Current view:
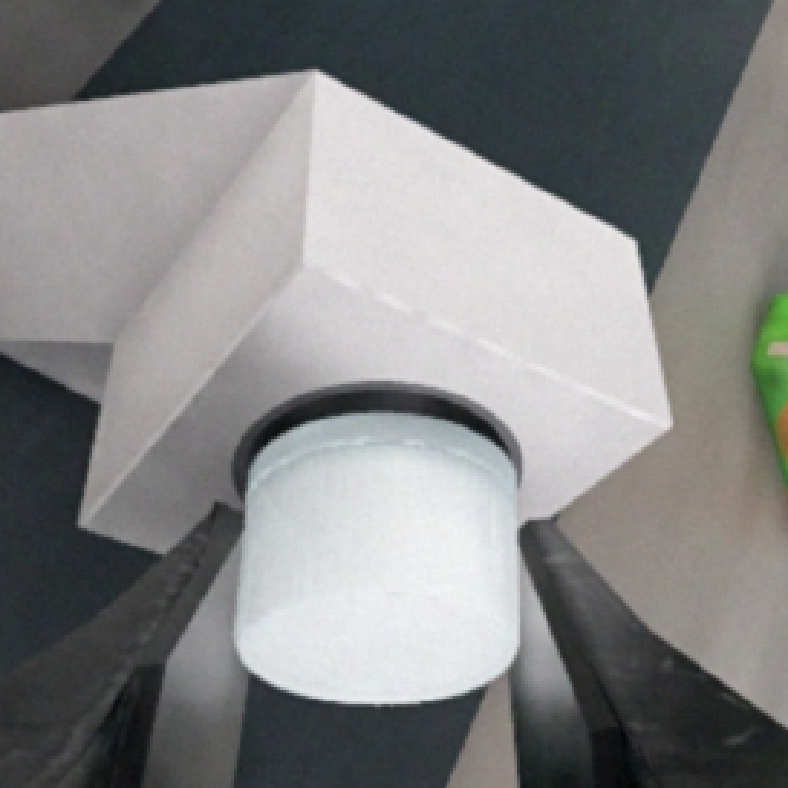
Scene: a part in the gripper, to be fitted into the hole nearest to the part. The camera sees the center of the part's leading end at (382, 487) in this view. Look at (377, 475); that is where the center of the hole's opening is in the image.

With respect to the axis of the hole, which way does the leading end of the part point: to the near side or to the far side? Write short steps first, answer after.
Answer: If it were straight, the part would be seen about 55° from end-on
It's seen about 60° from end-on
Its back end leans 60 - 55 = 5° to the far side, so its leading end points to the near side
=> Near side

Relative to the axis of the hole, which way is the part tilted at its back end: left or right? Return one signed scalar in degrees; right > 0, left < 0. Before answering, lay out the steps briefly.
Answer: Leading end at (382, 487)
20 mm back along its center line: (377, 648)
If it were straight, that would be at (381, 641)
The difference has a component of 4.0 px left
At about 9.26 px/mm, that's 4.0 / 9.26 = 0.4 mm
Its back end leans asin(0.4 / 20) = 1° that way, so its leading end points right
=> -1

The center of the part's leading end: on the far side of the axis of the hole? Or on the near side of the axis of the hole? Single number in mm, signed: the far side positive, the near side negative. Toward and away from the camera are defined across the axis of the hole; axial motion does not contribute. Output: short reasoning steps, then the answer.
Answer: Leading end at (382, 487), hole at (377, 475)
Gap along the axis ≈ 3.1 mm
Pushed straight in, it lands at (382, 466)
Its miss has a component of 9.0 px to the near side
Scale that way ≈ 4.87 px/mm
Offset = 9.0 / 4.87 = 1.8 mm
=> -1.8

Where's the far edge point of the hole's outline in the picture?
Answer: (377, 549)

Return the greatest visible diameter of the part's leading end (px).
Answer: 268 px

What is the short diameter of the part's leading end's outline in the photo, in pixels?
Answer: 138 px

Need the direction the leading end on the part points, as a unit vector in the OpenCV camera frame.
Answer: [0.01, -0.79, 0.61]
